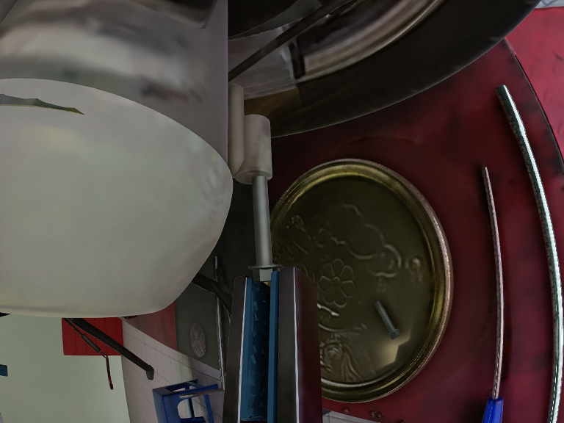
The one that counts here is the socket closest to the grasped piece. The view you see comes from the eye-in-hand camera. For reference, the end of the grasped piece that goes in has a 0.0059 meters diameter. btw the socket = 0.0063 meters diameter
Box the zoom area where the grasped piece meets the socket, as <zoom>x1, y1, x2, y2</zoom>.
<zoom>200, 150, 310, 260</zoom>
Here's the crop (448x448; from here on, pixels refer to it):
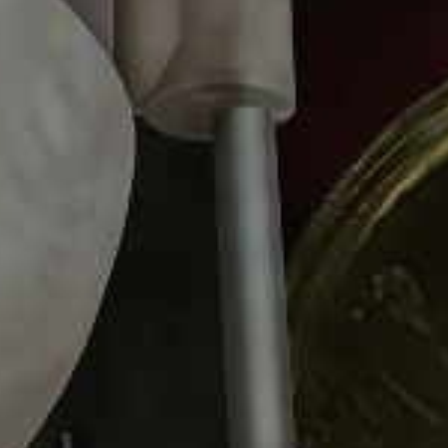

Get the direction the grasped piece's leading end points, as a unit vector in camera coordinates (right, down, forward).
[-0.07, -0.98, 0.21]

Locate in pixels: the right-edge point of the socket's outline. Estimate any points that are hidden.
[252, 113]

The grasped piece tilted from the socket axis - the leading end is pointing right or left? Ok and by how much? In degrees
1° left

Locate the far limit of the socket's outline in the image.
[219, 127]

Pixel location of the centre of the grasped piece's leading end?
[242, 111]

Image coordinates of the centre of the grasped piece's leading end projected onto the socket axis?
[219, 123]

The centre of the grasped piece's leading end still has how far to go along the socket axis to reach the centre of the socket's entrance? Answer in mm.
0.9 mm

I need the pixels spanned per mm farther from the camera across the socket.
3.9

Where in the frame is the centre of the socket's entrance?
[218, 114]

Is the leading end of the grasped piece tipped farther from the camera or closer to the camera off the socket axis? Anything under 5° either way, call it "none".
none

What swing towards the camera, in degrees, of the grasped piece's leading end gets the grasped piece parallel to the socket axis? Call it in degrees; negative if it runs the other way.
-4

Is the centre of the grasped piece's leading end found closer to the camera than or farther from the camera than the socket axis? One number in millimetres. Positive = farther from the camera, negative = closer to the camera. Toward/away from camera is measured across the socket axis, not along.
-2.8

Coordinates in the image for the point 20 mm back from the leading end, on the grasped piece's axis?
[254, 318]

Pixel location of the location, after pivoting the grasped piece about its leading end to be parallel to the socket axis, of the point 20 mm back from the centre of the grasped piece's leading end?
[252, 315]
